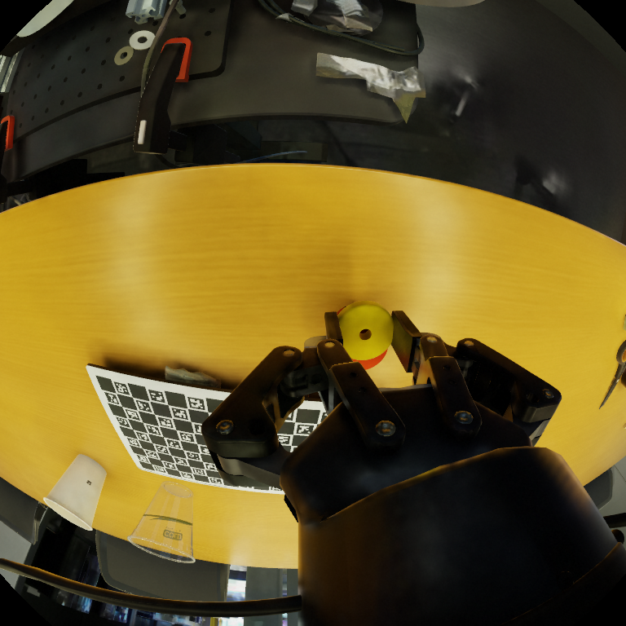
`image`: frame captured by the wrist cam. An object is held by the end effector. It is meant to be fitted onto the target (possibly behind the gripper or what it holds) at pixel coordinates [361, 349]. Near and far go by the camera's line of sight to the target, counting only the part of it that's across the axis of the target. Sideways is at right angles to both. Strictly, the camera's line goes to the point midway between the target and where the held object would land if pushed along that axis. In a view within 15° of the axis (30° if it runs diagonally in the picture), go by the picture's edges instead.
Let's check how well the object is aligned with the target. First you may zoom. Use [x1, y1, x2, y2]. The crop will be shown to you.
[270, 220, 440, 390]
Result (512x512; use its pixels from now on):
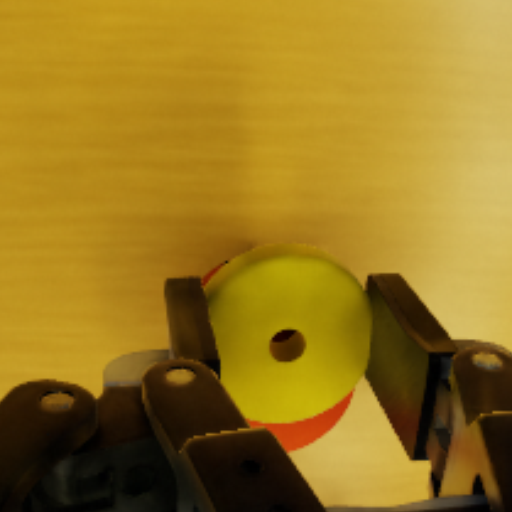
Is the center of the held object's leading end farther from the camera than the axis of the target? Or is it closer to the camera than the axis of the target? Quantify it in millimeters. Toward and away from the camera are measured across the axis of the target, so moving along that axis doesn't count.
Closer, 18.1 mm
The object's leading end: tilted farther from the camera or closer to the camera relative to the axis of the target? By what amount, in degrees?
Farther, 3 deg
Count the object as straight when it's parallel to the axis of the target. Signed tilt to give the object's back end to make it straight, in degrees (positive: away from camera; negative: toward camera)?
+3°
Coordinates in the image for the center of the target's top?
(277, 391)
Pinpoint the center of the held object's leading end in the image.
(279, 325)
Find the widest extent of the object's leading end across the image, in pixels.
180 px
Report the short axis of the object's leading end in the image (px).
158 px
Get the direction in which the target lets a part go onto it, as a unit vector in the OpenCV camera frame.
[-0.04, -0.43, 0.90]
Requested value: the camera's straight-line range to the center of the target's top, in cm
19.1 cm
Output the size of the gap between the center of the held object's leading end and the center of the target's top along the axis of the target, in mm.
3.7 mm
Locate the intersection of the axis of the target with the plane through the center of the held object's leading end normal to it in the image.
(280, 400)
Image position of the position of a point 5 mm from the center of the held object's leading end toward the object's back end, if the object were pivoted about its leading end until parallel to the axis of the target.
(284, 337)
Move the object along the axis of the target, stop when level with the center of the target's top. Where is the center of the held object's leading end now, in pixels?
(275, 317)
